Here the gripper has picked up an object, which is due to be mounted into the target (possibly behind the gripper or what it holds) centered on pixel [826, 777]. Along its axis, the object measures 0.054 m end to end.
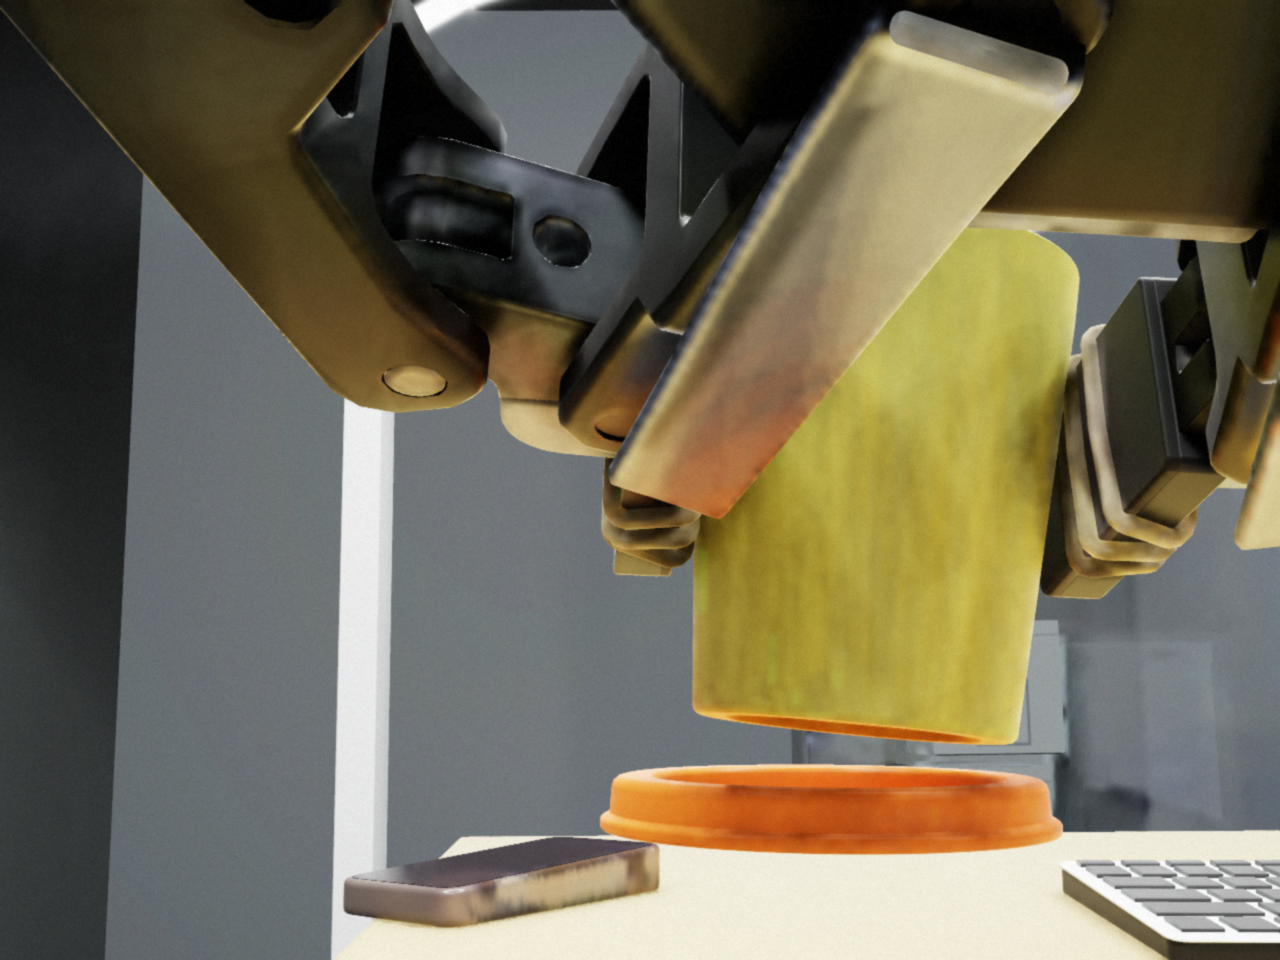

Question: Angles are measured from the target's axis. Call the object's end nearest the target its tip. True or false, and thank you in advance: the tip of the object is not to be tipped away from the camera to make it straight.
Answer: False

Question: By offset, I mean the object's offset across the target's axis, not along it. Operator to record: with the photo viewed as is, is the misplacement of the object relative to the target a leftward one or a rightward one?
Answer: Rightward

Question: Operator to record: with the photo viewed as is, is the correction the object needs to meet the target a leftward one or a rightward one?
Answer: Leftward

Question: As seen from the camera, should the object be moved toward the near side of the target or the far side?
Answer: far

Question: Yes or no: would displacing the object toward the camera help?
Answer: No

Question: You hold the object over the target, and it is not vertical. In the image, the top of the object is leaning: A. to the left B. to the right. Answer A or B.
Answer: B

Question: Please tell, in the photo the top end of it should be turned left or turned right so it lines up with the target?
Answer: left

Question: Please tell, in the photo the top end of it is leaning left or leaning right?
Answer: right
